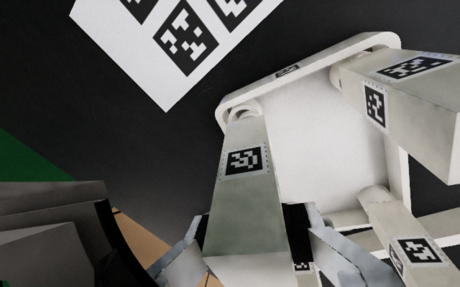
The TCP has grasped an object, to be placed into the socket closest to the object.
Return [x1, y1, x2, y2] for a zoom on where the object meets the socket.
[190, 80, 300, 190]
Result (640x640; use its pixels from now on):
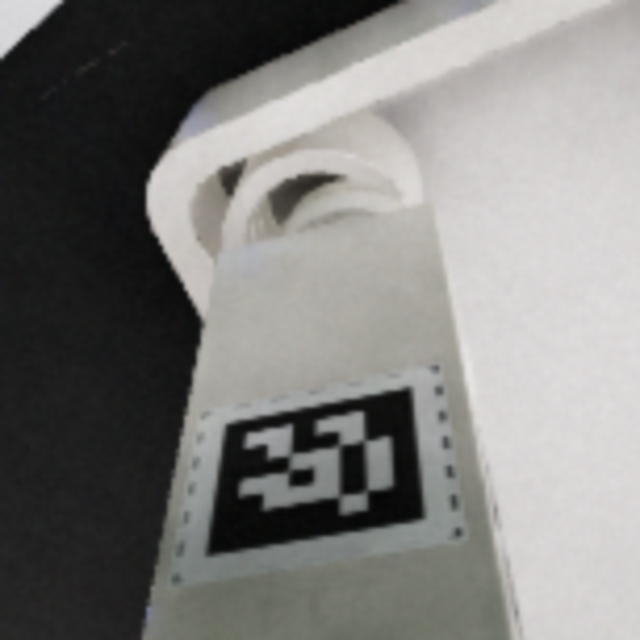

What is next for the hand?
Swing the object's rear end 5 degrees left and 3 degrees toward the camera, pivoting on its leading end. Move the object 4.3 mm left and 2.9 mm away from the camera. Then slide it straight in.

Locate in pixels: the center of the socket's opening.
(319, 242)

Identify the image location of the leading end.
(347, 234)

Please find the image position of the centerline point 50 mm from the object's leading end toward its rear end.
(351, 419)

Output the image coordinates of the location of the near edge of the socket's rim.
(332, 173)

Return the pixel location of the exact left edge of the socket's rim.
(246, 229)

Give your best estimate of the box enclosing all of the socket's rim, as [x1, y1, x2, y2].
[247, 173, 393, 307]

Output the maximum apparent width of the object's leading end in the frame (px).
125 px

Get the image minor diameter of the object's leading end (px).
110 px

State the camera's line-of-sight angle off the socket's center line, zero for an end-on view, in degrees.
24 degrees

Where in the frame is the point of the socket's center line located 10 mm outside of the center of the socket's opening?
(314, 268)

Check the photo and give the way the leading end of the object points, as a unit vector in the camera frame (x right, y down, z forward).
[0.08, -0.56, 0.82]

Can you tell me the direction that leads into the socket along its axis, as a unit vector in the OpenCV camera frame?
[0.16, -0.51, 0.85]

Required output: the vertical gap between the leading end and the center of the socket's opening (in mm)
1.4 mm

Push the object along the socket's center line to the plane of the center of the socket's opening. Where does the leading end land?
(348, 231)

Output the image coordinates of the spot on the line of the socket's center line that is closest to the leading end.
(318, 246)

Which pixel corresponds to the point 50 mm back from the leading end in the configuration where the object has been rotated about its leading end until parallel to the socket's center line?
(321, 398)
